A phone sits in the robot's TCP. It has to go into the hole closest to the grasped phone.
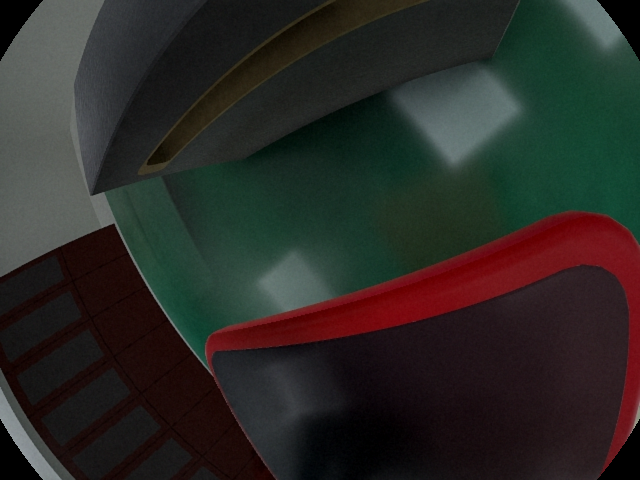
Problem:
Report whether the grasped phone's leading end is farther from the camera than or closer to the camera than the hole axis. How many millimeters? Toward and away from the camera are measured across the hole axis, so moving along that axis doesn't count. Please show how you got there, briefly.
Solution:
Leading end at (320, 304), hole at (239, 83)
Gap along the axis ≈ 41.4 mm
Pushed straight in, it lands at (224, 44)
Its miss has a component of 41.2 px closer to the camera
Scale that way ≈ 2.78 px/mm
Offset = 41.2 / 2.78 = 14.8 mm
Answer: 14.8 mm closer
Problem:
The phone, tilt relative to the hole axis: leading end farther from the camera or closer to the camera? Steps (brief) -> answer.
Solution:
Leading end at (320, 304)
30 mm back along its center line: (383, 450)
If it were straight, that would be at (369, 419)
The difference has a component of 38.1 px closer to the camera
At about 3.99 px/mm, that's 38.1 / 3.99 = 9.5 mm
Its tail end leans asin(9.5 / 30) = 18° that way, so its leading end points farther from the camera
Answer: farther
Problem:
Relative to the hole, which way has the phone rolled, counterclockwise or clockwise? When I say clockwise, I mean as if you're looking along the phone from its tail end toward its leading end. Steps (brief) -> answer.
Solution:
Across its leading end, its midline runs from (213, 330) to (586, 198)
Matched to the hole, that would run from (209, 332) to (582, 199)
So it's rolled about 2° counterclockwise
Answer: counterclockwise
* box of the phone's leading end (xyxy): [200, 198, 603, 335]
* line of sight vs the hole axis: 62°
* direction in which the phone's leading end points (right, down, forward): [-0.37, -0.92, 0.12]
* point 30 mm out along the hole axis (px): (288, 221)
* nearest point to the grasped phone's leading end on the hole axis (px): (309, 274)
